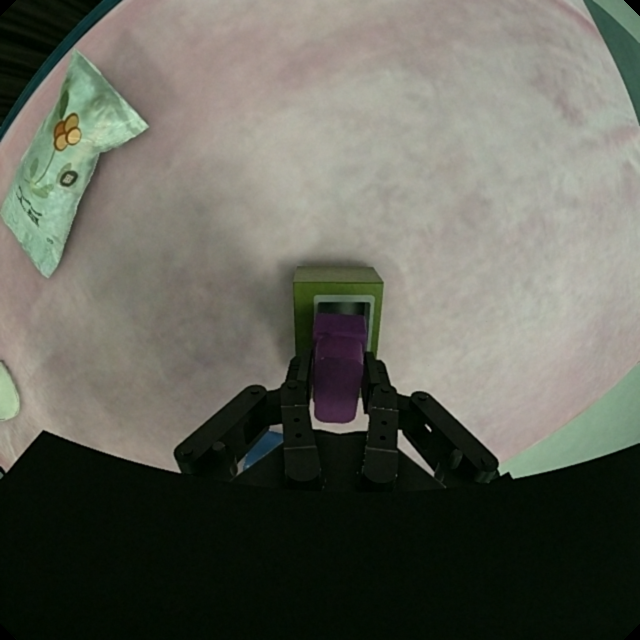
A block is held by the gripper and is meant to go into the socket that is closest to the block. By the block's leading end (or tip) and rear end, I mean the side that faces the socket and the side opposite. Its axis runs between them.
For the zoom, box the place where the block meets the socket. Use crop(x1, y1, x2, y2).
crop(240, 240, 420, 420)
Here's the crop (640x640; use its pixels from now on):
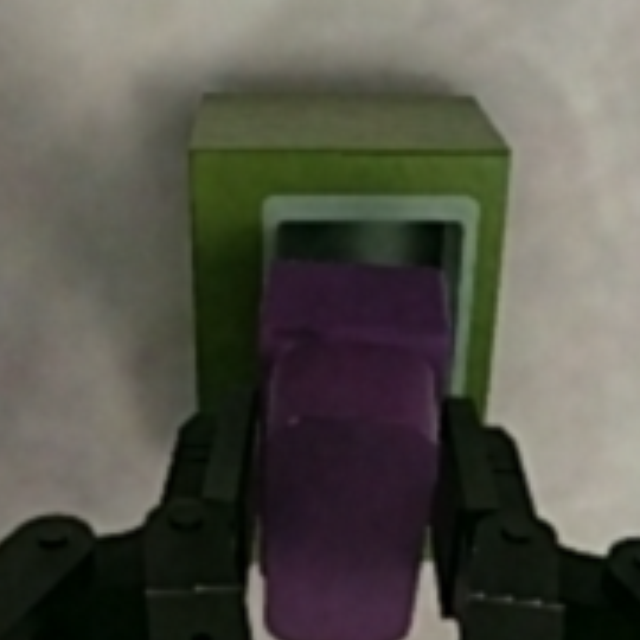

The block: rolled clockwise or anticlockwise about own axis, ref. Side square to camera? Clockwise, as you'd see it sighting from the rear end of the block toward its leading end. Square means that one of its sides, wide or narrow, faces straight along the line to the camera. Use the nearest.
clockwise

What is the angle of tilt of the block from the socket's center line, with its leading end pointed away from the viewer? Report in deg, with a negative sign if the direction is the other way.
-9

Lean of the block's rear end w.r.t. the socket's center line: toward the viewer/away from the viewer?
away

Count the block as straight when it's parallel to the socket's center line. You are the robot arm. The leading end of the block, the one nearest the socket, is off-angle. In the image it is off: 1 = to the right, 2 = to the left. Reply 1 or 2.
1

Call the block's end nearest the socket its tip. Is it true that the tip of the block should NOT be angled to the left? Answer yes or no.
no
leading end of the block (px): (346, 402)
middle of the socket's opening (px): (364, 379)
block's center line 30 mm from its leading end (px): (344, 517)
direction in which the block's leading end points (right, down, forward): [0.05, -0.56, 0.82]
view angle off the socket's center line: 30 degrees
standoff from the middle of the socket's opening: 7.7 mm
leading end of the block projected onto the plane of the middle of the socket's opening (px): (344, 381)
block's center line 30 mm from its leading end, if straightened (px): (357, 494)
